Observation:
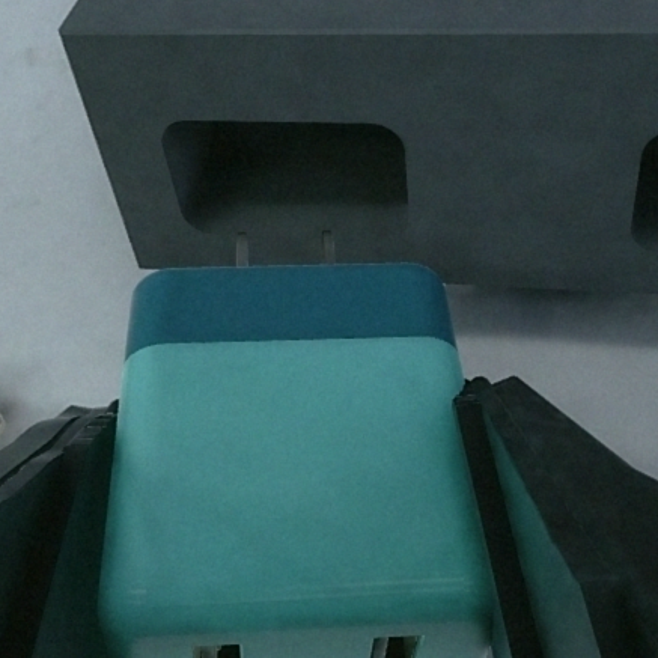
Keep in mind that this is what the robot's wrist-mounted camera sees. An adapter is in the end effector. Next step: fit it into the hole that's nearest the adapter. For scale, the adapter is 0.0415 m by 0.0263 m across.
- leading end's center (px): x=284, y=238
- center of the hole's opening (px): x=286, y=182
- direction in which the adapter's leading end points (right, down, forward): [-0.06, -0.67, 0.74]
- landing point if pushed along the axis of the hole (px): x=308, y=146
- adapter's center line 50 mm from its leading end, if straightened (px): x=201, y=552
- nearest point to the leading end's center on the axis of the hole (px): x=260, y=275
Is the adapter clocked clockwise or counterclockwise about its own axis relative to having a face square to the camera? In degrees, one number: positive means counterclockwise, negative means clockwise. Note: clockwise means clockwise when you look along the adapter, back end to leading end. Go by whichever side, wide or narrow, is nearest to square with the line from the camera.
-2
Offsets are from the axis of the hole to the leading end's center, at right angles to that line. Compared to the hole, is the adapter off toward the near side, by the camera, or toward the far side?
Toward the near side, 9.7 mm.
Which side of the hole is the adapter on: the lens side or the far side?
the lens side
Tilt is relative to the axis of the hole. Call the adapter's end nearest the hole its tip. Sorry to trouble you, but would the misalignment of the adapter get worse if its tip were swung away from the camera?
Yes
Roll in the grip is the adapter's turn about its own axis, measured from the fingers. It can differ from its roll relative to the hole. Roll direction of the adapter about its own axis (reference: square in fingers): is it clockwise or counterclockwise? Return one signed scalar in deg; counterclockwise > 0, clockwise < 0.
-9
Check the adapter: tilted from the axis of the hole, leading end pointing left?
yes
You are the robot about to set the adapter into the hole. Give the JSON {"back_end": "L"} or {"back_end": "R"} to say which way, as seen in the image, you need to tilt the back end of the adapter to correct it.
{"back_end": "L"}
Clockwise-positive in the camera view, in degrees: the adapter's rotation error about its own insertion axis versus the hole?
8°
